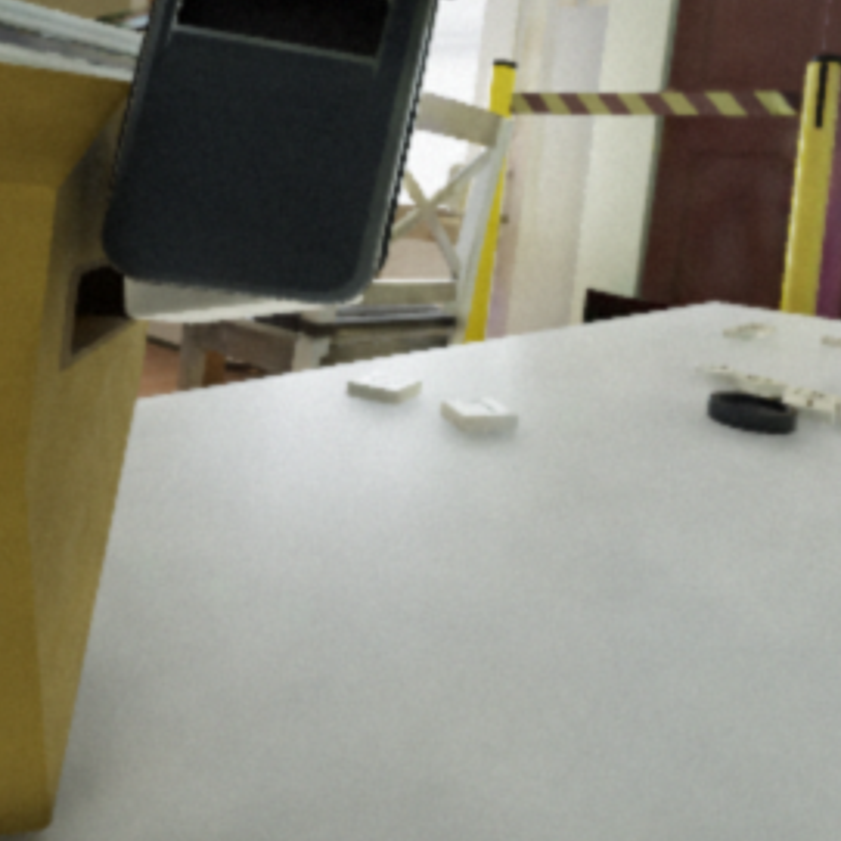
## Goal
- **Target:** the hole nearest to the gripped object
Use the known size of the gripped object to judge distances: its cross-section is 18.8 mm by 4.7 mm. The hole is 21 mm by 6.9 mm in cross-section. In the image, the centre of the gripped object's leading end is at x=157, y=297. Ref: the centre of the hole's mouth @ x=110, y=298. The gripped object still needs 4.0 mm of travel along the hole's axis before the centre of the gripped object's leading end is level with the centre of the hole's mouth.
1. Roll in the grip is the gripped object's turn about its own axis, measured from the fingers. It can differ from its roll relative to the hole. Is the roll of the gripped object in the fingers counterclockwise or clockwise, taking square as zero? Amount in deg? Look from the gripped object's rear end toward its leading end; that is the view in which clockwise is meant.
10° clockwise
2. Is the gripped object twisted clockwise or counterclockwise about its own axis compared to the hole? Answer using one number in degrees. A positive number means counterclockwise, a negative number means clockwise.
-11
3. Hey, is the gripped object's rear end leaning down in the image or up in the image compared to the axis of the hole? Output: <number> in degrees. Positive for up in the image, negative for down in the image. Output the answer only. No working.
11
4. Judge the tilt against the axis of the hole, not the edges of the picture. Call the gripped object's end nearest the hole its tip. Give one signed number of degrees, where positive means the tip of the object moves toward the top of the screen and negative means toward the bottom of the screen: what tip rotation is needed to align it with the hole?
11
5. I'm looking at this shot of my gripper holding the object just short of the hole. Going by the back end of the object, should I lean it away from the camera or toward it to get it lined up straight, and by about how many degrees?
Away from the camera, 8°
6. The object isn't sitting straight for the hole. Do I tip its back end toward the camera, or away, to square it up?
Away
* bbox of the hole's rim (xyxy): [69, 254, 141, 357]
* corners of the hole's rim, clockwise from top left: x=79, y=273, x=141, y=254, x=134, y=317, x=69, y=357
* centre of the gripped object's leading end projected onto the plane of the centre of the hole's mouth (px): x=110, y=294
